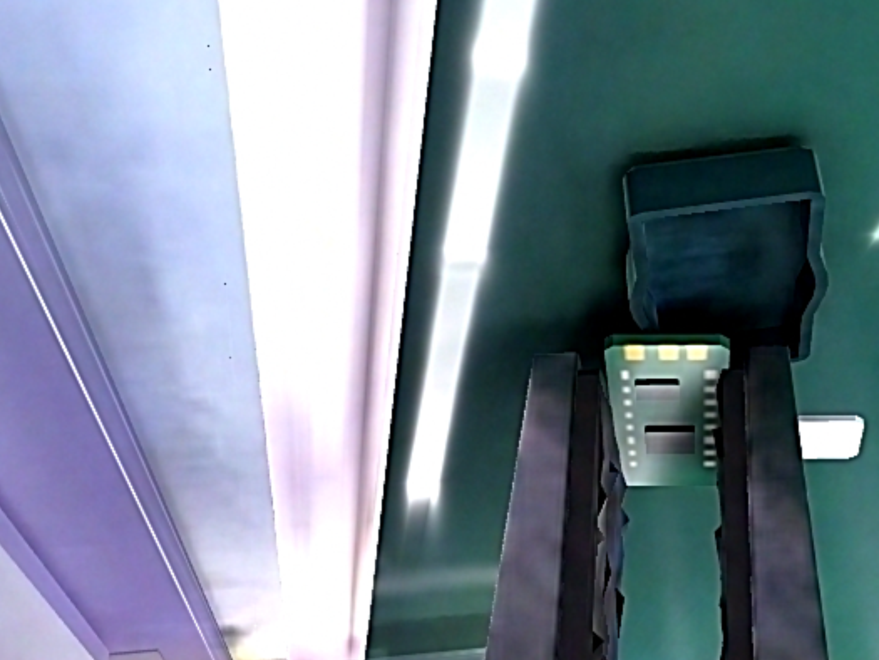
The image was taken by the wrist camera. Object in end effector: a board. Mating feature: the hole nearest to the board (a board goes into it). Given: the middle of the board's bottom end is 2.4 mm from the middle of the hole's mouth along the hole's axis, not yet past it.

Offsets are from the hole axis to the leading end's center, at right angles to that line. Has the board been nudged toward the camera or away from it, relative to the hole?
Away from it
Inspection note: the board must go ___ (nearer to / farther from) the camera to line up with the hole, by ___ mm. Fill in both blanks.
Nearer to, 18.3 mm
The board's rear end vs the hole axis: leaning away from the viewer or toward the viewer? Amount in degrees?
7° toward
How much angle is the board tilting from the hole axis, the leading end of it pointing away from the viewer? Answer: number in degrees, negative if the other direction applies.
+7
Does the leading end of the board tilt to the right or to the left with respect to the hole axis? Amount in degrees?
7° right
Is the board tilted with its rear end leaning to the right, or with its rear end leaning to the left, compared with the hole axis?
Left
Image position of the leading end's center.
(669, 410)
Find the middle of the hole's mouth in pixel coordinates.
(729, 296)
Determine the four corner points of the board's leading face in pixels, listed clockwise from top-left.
(604, 333), (729, 333), (724, 474), (619, 474)
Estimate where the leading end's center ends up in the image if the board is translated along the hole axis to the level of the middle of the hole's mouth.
(666, 386)
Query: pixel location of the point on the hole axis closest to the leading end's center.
(733, 322)
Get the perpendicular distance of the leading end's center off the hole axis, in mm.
19.5
